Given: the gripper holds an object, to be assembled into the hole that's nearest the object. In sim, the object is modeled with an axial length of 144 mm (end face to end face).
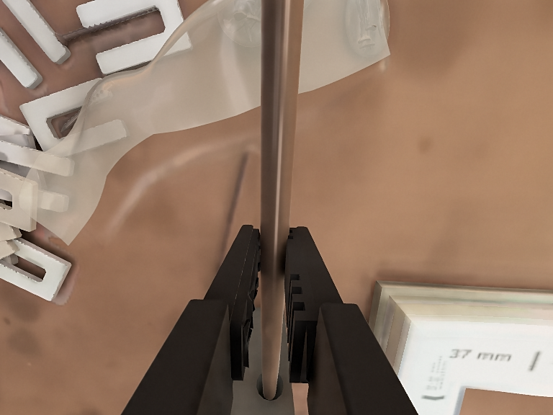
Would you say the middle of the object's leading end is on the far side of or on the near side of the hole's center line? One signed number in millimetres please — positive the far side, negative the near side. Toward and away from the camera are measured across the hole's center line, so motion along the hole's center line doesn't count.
-5.4
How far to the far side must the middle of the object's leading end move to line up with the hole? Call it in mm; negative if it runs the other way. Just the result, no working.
5.4
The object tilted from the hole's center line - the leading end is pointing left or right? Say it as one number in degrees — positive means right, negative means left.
1
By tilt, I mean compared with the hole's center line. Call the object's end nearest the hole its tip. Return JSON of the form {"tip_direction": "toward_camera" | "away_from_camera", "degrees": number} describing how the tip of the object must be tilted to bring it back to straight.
{"tip_direction": "toward_camera", "degrees": 7}
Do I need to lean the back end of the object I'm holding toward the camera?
No.
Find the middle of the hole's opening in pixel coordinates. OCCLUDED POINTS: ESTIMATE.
(269, 384)
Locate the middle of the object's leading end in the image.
(269, 393)
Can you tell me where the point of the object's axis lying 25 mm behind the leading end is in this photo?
(270, 354)
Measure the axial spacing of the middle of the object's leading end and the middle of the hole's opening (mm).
2.2
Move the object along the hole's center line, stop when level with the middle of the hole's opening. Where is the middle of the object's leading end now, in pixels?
(269, 397)
